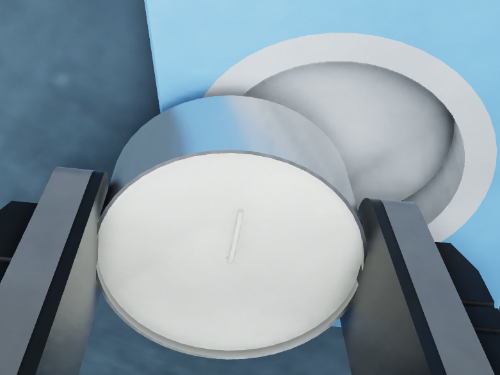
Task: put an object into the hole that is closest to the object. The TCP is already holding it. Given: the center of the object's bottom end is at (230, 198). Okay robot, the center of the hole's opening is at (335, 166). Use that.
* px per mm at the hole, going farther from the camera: 4.8

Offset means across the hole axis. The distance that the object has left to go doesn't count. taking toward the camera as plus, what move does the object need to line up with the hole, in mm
+4.0 mm
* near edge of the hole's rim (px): (350, 61)

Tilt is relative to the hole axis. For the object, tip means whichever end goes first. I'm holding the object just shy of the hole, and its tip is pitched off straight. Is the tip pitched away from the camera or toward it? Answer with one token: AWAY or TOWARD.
AWAY

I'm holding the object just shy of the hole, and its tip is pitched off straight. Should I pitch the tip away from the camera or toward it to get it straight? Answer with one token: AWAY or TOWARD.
TOWARD
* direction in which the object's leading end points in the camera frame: [0.01, -0.46, 0.89]
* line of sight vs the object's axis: 37°
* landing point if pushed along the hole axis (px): (234, 175)

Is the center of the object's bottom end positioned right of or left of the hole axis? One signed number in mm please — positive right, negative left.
-16.4

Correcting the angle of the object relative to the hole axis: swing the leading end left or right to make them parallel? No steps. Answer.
right

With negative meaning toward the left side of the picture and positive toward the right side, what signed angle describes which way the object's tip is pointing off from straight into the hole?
-7°
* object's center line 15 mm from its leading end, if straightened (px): (216, 273)
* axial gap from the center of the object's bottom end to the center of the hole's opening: 5.5 mm
